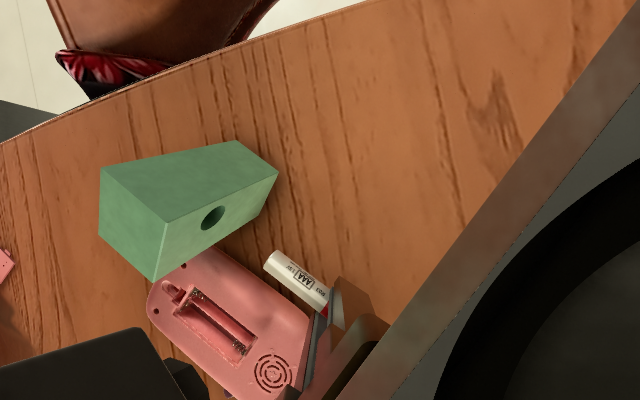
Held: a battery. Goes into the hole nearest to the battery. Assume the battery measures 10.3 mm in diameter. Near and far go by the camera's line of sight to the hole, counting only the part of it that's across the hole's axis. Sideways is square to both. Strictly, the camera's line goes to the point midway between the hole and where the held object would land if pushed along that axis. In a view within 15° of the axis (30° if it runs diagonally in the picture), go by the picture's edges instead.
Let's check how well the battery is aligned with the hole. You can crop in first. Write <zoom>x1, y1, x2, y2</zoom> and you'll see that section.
<zoom>150, 150, 320, 320</zoom>
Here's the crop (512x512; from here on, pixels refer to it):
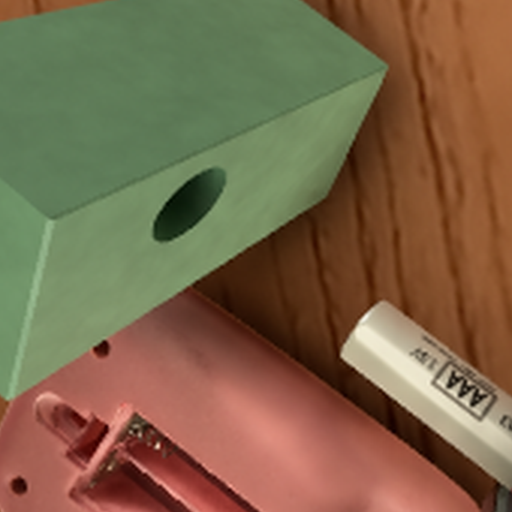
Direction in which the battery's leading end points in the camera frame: [-0.81, -0.56, 0.18]
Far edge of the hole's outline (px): [205, 215]
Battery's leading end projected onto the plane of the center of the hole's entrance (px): [194, 191]
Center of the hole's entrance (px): [191, 204]
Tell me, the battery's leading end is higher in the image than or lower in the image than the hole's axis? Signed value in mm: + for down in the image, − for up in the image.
-1.9
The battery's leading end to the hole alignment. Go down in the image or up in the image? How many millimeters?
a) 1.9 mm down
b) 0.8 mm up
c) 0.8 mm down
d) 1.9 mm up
a
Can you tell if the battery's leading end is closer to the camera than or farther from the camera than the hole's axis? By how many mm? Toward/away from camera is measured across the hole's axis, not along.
Closer, 2.3 mm
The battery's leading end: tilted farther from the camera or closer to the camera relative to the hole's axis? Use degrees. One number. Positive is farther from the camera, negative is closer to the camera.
3
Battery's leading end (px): [362, 327]
